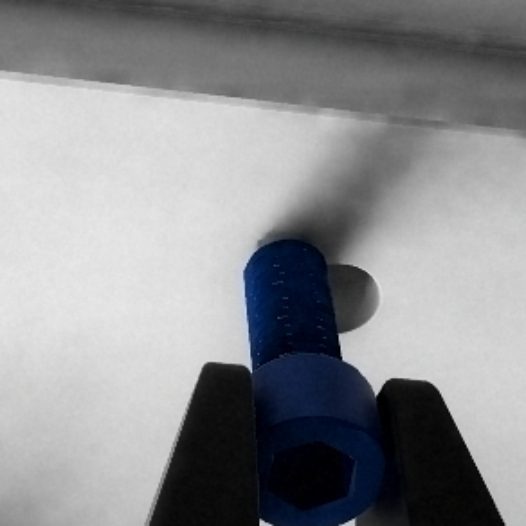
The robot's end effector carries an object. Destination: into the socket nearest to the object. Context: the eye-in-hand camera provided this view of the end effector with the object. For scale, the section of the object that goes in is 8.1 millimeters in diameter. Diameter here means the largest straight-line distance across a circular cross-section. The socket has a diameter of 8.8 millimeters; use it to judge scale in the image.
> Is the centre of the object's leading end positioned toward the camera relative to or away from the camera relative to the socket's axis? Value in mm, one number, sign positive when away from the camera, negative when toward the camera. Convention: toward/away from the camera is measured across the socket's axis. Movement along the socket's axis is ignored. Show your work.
Leading end at [285, 270], socket at [334, 300]
Gap along the axis ≈ 0.6 mm
Pushed straight in, it lands at [284, 266]
Its miss has a component of 39.2 px toward the camera
Scale that way ≈ 7.74 px/mm
Offset = 39.2 / 7.74 = 5.1 mm
Answer: -5.1
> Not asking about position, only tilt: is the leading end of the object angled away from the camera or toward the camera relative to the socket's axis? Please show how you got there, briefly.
If it were straight, the object would be seen about 41° from end-on
It's seen about 36° from end-on
Its back end leans 41 - 36 = 5° toward the camera, so its leading end points away from the camera
Answer: away
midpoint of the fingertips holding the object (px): [289, 394]
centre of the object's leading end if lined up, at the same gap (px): [334, 304]
